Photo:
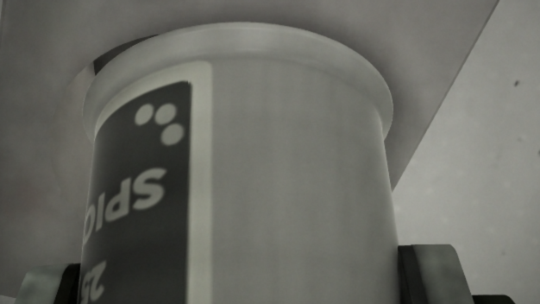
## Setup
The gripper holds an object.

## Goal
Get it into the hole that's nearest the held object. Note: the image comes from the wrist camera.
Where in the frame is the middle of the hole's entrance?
(192, 163)
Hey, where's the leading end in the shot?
(239, 116)
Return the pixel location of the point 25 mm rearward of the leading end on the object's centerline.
(243, 277)
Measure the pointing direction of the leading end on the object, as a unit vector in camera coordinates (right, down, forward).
[-0.04, -0.86, 0.51]
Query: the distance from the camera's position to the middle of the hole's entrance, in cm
11.0 cm
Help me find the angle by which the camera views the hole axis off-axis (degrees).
35°
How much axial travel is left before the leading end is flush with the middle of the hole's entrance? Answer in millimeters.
9.3 mm
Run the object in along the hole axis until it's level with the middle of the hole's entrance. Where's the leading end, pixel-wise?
(240, 87)
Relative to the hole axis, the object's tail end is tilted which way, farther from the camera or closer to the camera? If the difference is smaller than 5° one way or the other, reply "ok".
Farther
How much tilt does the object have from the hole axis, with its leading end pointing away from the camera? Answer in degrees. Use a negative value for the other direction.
-26
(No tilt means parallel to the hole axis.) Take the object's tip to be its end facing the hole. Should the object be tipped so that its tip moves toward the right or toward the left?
Its tip should move toward the right.
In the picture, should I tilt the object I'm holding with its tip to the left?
No
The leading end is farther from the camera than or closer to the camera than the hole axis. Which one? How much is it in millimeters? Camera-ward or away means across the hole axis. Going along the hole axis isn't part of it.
Closer, 15.5 mm
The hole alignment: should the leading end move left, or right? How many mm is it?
Left, 7.0 mm
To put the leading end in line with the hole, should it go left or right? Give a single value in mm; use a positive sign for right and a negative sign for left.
-7.0
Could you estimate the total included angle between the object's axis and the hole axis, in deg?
26°
